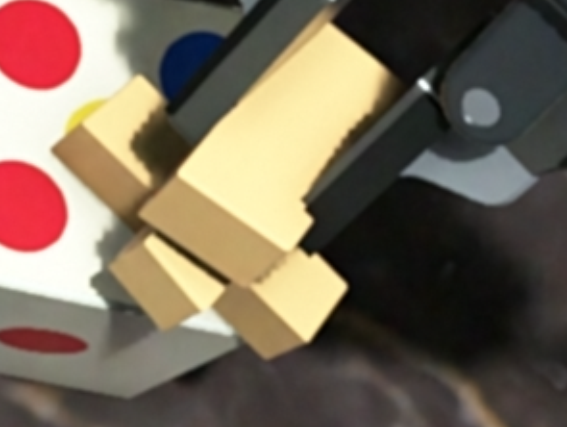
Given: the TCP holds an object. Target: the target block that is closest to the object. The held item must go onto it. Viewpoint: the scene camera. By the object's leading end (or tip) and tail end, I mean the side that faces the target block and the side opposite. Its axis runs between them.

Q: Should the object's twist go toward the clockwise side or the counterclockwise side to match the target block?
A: clockwise
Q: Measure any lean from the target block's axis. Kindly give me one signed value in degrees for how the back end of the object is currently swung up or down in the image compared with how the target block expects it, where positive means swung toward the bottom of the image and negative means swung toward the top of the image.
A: -7°
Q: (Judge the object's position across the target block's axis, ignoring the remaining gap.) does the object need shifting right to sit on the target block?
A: yes
